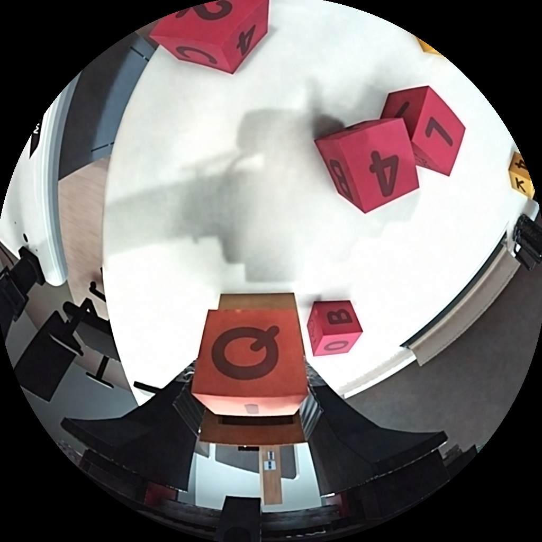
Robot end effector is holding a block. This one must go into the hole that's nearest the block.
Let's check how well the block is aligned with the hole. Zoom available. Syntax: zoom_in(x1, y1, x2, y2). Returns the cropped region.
zoom_in(190, 290, 350, 450)
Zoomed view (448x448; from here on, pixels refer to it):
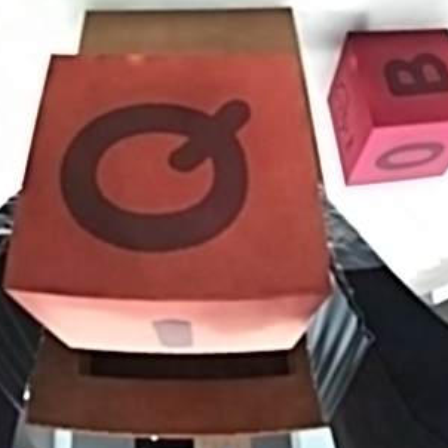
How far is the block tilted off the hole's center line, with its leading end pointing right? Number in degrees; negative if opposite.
-1
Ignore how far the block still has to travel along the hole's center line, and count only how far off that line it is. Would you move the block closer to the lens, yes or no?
Yes
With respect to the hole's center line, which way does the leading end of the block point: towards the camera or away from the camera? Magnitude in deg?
0°
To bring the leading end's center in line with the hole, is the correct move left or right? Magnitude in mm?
0.1 mm right
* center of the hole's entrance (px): (185, 285)
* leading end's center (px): (179, 257)
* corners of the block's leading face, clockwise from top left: (87, 170), (272, 170), (291, 348), (69, 347)
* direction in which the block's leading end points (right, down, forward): [-0.03, 0.80, 0.60]
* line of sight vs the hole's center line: 16°
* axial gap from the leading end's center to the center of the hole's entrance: 16.8 mm
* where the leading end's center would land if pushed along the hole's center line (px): (182, 276)
